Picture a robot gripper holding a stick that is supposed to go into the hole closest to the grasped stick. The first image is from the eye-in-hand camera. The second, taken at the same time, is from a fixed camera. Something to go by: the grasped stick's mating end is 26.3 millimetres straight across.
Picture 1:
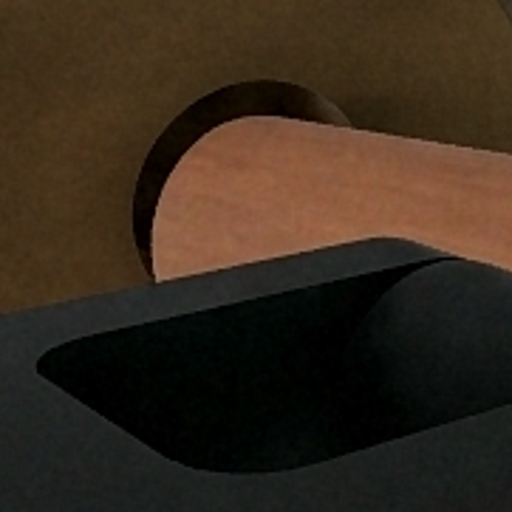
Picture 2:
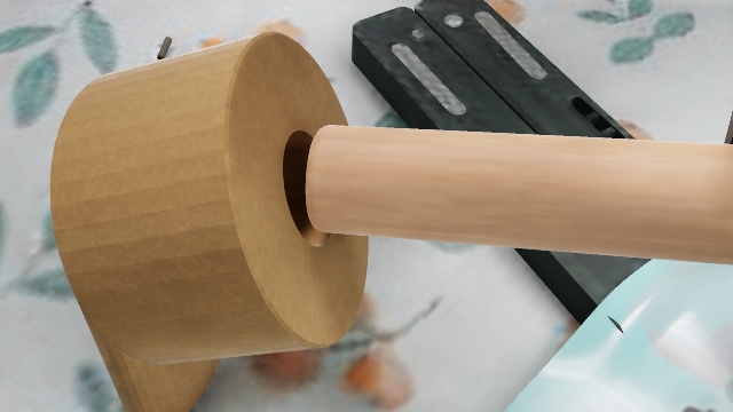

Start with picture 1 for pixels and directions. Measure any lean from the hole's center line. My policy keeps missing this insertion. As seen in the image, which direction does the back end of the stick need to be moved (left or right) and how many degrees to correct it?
Left, 16.3 degrees
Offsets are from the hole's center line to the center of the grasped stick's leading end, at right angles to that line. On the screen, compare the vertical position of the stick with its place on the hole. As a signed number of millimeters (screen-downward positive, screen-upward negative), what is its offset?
+1.6 mm
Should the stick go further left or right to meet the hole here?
right
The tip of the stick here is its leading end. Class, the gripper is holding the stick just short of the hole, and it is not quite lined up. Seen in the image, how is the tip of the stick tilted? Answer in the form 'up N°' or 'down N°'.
down 4.1°
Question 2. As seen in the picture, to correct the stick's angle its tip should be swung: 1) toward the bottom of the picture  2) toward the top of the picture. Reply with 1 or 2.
2
